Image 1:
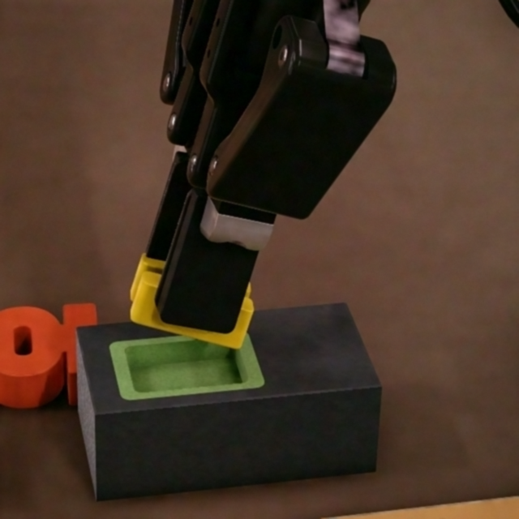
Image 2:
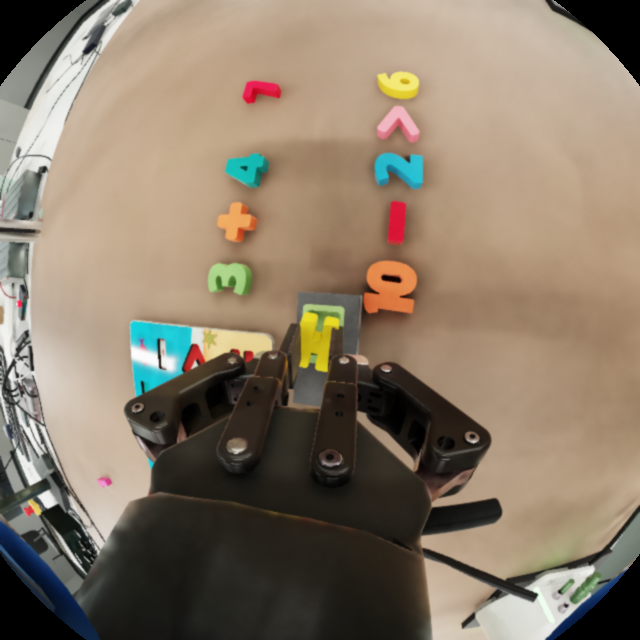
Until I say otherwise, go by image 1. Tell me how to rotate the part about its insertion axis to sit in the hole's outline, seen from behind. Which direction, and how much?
Counterclockwise, 9 degrees
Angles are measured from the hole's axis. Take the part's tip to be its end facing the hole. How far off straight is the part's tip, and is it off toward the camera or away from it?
10°, toward the camera
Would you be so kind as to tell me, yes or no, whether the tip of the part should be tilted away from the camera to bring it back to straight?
Yes
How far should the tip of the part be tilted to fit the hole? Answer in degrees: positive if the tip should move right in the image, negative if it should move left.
+16°
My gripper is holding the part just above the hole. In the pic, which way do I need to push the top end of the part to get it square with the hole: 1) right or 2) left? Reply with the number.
2
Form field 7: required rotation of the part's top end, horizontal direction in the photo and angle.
Left, 16°
